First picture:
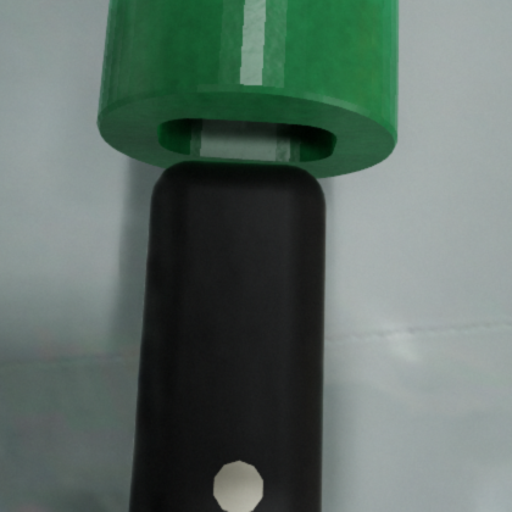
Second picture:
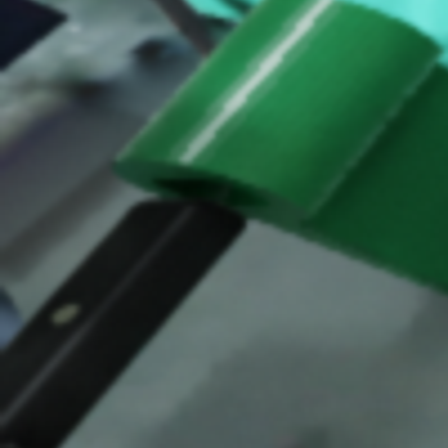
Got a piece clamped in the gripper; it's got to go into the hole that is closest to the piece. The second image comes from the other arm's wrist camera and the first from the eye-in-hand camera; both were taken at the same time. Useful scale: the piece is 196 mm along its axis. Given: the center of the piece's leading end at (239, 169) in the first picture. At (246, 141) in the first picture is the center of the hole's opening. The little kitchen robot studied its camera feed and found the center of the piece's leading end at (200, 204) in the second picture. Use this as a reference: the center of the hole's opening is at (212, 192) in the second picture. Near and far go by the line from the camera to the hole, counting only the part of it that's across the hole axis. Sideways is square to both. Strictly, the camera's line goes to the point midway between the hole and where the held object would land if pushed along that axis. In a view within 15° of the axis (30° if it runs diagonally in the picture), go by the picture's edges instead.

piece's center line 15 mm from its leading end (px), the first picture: (233, 322)
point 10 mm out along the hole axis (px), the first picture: (240, 239)
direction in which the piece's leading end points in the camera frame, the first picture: [0.05, -0.92, 0.38]
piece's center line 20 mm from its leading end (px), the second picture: (130, 284)
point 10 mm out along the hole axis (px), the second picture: (178, 232)
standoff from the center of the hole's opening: 3.0 mm
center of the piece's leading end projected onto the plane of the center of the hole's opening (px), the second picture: (210, 193)
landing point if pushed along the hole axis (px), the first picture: (241, 141)

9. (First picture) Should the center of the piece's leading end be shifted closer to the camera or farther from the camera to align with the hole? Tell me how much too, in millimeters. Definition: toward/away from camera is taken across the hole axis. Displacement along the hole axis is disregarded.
0.1 mm closer

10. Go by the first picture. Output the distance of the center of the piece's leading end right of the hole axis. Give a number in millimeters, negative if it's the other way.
-0.5

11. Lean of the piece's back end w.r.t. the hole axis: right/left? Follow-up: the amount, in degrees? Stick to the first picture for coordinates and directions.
1° right

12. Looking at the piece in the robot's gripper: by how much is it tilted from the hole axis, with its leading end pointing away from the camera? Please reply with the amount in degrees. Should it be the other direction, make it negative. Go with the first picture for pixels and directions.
1

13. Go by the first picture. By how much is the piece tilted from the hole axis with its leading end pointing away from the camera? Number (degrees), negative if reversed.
1

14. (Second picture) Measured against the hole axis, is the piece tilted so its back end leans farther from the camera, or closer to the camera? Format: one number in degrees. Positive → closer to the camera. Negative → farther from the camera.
1

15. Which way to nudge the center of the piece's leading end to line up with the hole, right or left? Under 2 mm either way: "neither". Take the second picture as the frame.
neither

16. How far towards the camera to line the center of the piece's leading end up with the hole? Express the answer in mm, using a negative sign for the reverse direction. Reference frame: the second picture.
0.5
